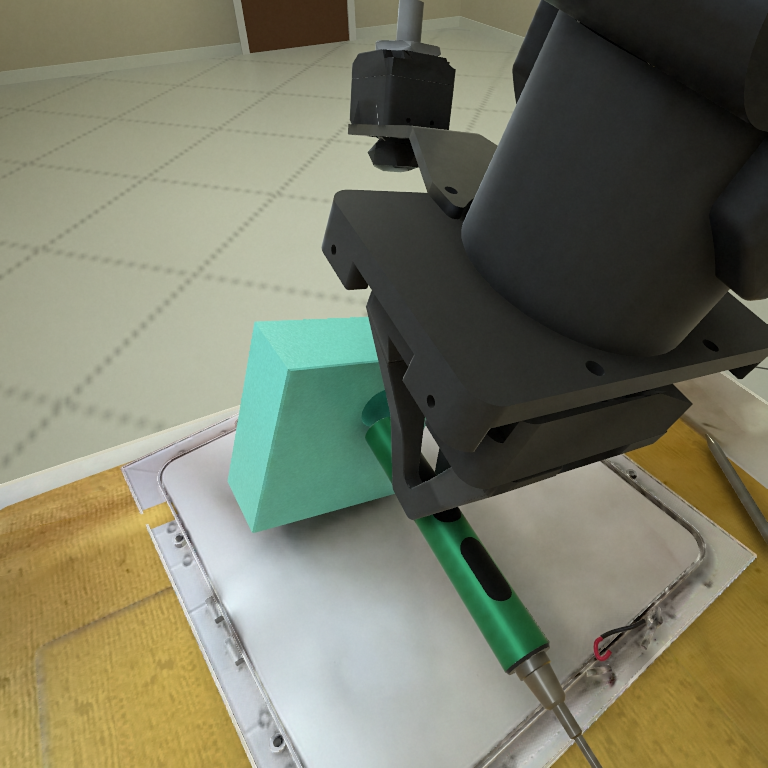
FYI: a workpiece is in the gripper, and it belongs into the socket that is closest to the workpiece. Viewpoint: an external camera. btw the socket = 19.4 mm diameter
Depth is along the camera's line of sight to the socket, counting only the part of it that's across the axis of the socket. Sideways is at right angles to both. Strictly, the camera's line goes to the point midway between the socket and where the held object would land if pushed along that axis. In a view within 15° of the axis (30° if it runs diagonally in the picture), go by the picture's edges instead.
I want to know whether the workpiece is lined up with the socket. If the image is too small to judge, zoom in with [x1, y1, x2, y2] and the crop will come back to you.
[280, 360, 500, 580]
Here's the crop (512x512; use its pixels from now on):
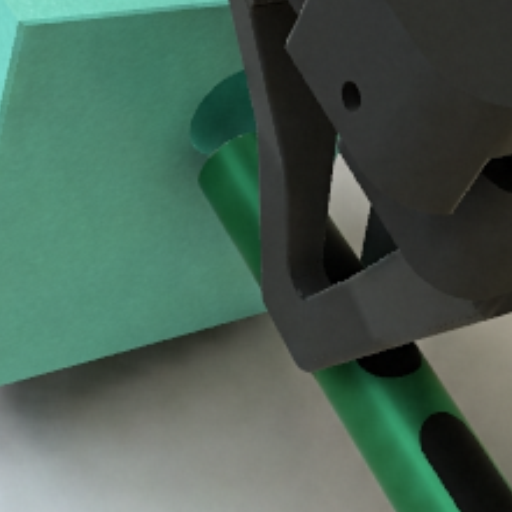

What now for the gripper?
Tilt the workpiece's back end 5.3° right and 2.9° towards the camera, pivoting on its leading end. Shift the workpiece 5.5 mm right and 4.6 mm towards the camera. Then guide it straight in.
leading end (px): (237, 161)
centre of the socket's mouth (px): (238, 111)
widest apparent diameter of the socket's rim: 112 px
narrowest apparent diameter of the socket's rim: 67 px
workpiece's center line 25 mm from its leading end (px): (308, 272)
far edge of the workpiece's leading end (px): (253, 179)
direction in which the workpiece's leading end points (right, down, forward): [-0.46, -0.67, 0.58]

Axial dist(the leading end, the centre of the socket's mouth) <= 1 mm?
no
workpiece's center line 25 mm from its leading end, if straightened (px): (317, 261)
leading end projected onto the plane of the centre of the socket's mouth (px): (224, 143)
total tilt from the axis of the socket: 6.0°
